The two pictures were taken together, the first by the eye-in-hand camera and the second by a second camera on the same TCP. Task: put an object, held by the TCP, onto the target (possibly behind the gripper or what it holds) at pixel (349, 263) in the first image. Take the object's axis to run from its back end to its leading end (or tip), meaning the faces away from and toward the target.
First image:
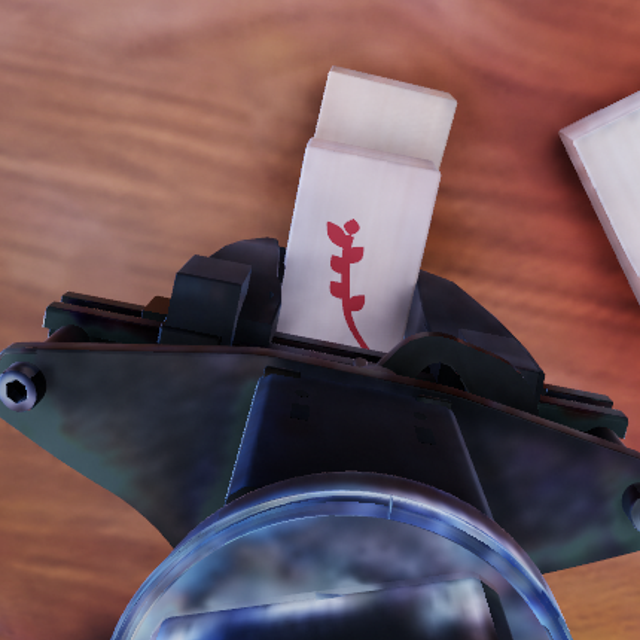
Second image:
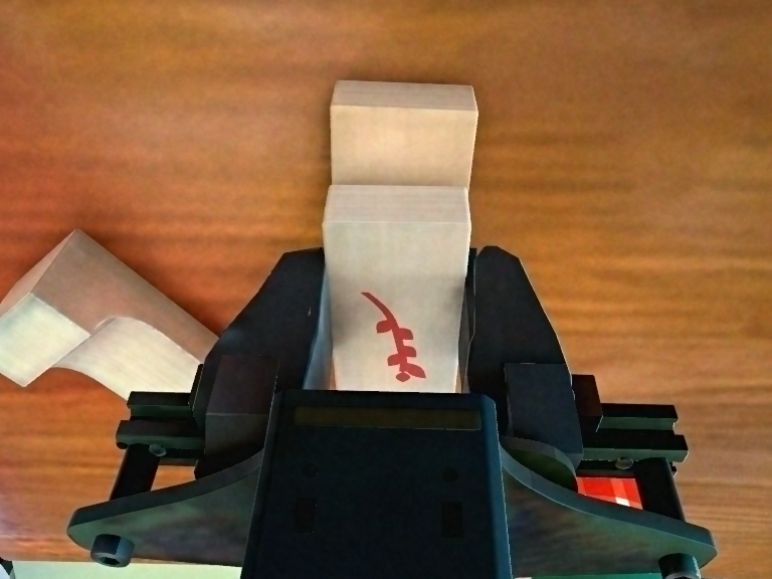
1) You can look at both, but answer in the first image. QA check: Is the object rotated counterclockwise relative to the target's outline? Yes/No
Yes

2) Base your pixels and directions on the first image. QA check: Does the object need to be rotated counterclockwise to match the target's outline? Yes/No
No

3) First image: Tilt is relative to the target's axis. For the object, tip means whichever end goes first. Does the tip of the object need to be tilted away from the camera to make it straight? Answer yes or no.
no

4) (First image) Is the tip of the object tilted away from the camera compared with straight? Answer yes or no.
yes
